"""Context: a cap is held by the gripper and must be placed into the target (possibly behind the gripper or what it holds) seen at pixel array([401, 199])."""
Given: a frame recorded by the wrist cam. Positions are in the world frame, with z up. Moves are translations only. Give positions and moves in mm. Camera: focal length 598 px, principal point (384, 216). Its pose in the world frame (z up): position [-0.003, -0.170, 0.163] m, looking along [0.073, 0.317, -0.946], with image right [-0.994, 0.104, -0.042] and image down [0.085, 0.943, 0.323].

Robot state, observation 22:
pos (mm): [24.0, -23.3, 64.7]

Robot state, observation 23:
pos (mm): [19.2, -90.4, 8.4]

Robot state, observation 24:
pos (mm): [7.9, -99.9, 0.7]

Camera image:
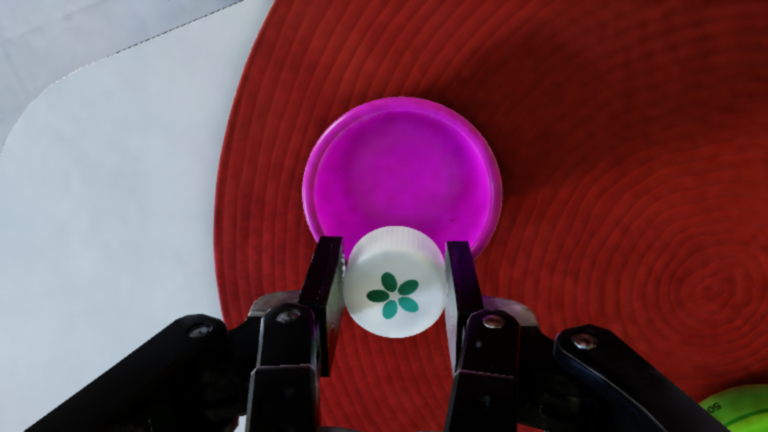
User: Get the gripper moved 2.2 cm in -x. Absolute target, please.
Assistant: [-14.1, -99.9, 0.7]
